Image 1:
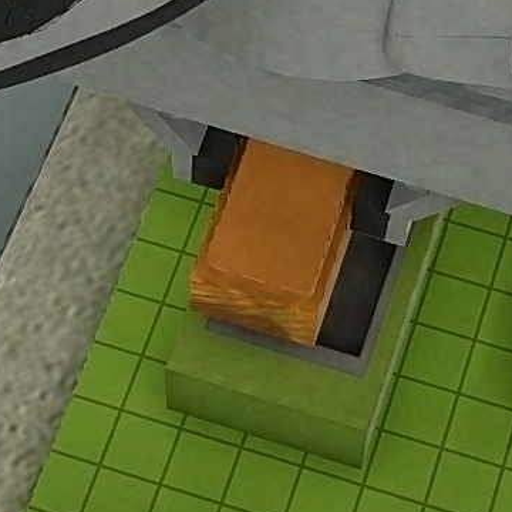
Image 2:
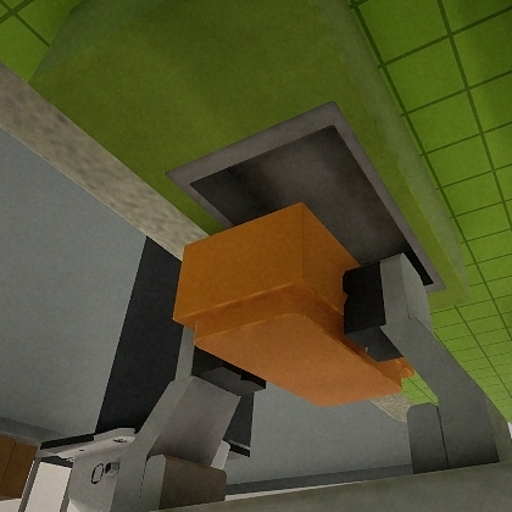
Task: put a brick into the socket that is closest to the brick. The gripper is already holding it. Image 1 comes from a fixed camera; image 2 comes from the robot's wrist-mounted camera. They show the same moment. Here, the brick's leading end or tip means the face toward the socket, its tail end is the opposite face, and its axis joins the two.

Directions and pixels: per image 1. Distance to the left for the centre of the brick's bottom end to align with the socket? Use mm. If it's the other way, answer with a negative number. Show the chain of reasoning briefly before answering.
Leading end at (290, 218), socket at (330, 221)
Gap along the axis ≈ 7.6 mm
Pushed straight in, it lands at (289, 232)
Its miss has a component of 40.3 px to the left
Scale that way ≈ 3.92 px/mm
Offset = 40.3 / 3.92 = 10.3 mm
Answer: -10.3
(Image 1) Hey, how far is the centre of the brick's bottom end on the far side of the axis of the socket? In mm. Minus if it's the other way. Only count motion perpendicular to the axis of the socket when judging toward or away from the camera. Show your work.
Image 1: leading end at (290, 218), socket at (330, 221)
Image 2: leading end at (311, 285), socket at (329, 241)
Let g be the gap along the axis, d the offset away from image 1's camera, and s the offset to the right in image 1
s ≈ -10.3 mm
In image 1 it looks -0.2 mm out along the axis: 0.47 g + 0.88 d + 0.02 s = -0.2
In image 2 it looks 11.9 mm out along the axis: 0.8 g - 0.46 d - 0.38 s = 11.9
Solving: g = 7.6 mm, d = -4.1 mm
Answer: -4.1
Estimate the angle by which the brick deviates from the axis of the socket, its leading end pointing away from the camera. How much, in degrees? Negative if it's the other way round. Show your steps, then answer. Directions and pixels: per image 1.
Leading end at (290, 218)
20 mm back along its center line: (292, 181)
If it were straight, that would be at (293, 179)
The difference has a component of 2.5 px nearer to the camera
At about 3.61 px/mm, that's 2.5 / 3.61 = 0.7 mm
Its tail end leans asin(0.7 / 20) = 2° that way, so its leading end points further from the camera
Answer: 2
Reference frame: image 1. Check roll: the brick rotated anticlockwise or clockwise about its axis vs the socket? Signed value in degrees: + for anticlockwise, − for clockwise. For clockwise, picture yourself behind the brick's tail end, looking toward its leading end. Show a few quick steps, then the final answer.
Across its leading end, its midline runs from (230, 200) to (350, 235)
Matched to the socket, that would run from (230, 199) to (350, 236)
So it's rolled about 1° anticlockwise
Answer: 1
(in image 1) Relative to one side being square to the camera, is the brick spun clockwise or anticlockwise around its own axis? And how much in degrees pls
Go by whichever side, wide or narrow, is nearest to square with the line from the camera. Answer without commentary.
14° clockwise
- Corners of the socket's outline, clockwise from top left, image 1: (304, 93), (435, 132), (359, 358), (220, 315)
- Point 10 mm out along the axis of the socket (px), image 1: (332, 202)
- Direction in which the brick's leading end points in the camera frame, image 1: [-0.02, 0.43, 0.90]
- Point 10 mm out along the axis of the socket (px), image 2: (330, 273)
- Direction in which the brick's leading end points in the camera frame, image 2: [-0.04, -0.83, 0.56]
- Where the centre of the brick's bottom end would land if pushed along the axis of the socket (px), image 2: (311, 262)
